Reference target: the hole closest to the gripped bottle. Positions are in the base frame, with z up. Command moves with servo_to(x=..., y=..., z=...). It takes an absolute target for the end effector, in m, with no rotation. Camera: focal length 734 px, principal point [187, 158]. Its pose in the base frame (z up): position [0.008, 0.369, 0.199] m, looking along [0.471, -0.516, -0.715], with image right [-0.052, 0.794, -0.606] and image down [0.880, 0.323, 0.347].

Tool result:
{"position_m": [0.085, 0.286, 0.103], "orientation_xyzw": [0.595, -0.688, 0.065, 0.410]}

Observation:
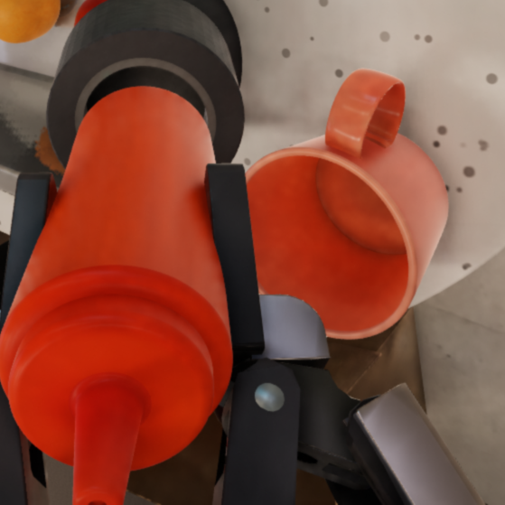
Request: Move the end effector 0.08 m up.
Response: servo_to(x=0.085, y=0.286, z=0.183)
